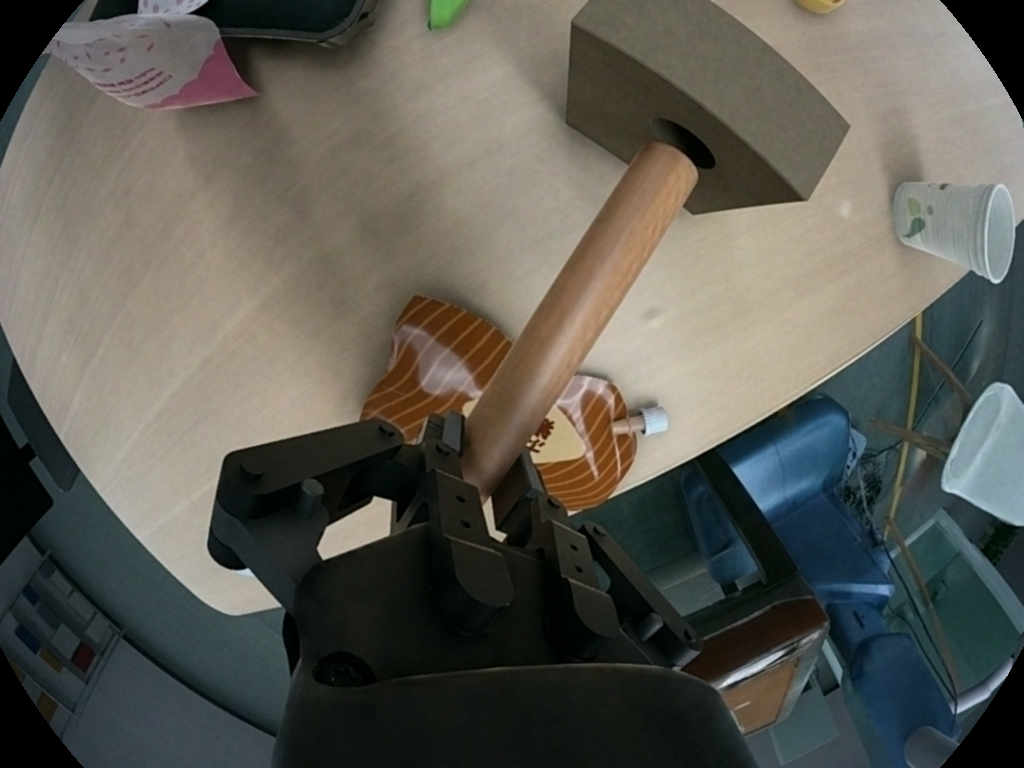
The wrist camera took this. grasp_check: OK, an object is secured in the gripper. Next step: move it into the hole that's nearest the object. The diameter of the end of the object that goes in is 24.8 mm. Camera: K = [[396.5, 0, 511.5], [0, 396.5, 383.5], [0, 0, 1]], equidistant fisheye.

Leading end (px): (671, 160)
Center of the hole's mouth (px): (681, 143)
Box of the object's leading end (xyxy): [644, 139, 699, 180]
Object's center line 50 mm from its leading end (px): (606, 263)
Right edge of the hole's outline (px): (713, 167)
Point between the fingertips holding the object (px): (477, 454)
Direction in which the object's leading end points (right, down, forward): [0.53, -0.82, -0.21]
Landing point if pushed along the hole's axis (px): (682, 145)
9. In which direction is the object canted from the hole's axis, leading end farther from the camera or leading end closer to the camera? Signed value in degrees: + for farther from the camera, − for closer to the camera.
+8
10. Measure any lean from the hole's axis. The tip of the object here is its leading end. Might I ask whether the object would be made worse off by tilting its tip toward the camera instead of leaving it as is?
No
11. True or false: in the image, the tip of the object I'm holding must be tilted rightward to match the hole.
True
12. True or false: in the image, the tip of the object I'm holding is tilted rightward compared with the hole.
False
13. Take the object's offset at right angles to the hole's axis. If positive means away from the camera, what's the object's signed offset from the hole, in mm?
+1.7 mm
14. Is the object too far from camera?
Yes
